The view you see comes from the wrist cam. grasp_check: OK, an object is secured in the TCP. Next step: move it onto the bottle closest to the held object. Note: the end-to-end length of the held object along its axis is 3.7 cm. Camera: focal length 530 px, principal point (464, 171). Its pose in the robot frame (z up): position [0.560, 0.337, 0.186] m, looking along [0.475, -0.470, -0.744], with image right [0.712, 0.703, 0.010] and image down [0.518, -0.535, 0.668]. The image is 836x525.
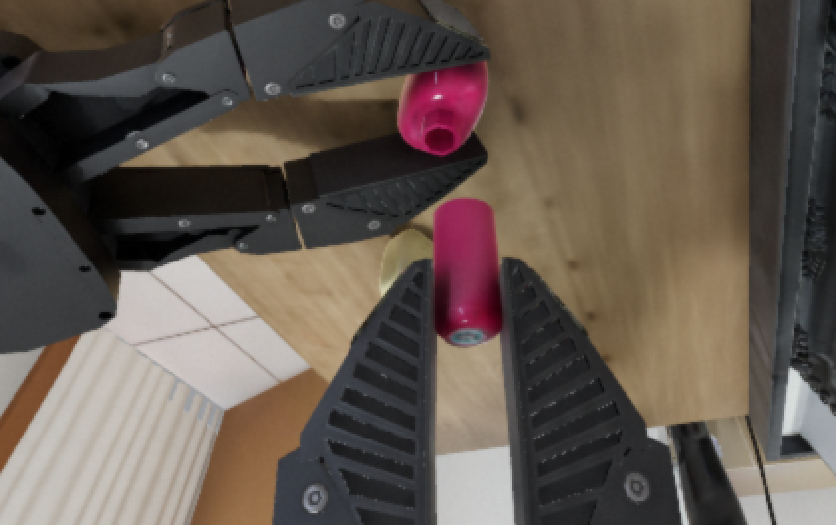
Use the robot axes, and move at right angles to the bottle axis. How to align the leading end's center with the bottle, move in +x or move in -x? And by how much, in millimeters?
-x, 6.5 mm
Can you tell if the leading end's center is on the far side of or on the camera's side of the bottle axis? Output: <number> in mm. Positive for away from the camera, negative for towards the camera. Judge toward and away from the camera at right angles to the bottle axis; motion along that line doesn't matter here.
1.2
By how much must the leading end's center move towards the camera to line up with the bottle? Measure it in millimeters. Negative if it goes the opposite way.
1.2
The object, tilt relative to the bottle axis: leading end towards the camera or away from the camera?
Towards
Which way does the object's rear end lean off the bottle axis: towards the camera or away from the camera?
Away
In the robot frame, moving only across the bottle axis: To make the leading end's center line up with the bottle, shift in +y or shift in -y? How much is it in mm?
-y, 4.5 mm
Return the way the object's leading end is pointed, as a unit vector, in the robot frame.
[-0.10, 0.06, -0.99]
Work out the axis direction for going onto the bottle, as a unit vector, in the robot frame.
[0.00, 0.00, -1.00]
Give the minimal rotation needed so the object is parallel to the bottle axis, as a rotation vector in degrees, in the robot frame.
[-4, -6, 0]
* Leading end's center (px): (464, 215)
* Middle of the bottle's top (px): (439, 140)
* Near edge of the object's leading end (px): (465, 196)
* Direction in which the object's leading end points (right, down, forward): [-0.04, -0.75, 0.66]
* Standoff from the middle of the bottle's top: 33.0 mm
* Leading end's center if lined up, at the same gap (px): (437, 212)
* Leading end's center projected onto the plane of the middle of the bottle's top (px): (463, 143)
